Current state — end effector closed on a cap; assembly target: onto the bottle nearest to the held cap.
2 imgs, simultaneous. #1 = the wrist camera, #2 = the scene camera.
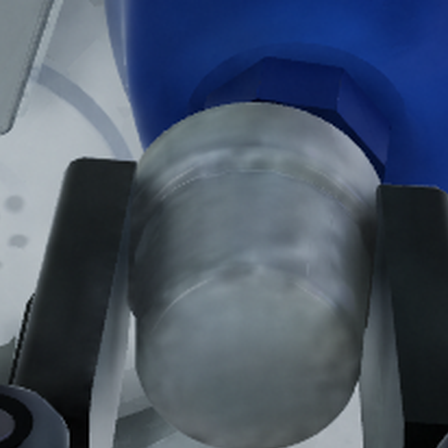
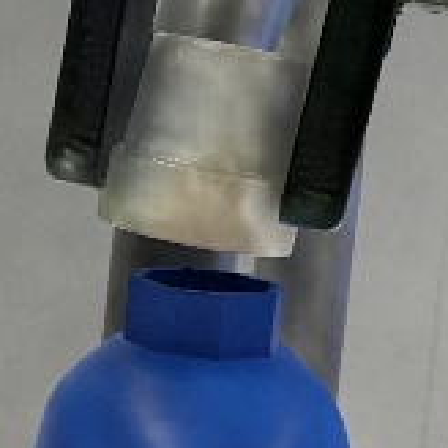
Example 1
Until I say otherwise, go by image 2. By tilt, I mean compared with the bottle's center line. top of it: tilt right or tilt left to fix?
left

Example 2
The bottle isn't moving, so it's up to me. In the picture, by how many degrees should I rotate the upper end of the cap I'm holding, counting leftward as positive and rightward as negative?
6°

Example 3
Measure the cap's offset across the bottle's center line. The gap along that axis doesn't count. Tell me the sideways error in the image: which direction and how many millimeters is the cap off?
Left, 2.3 mm
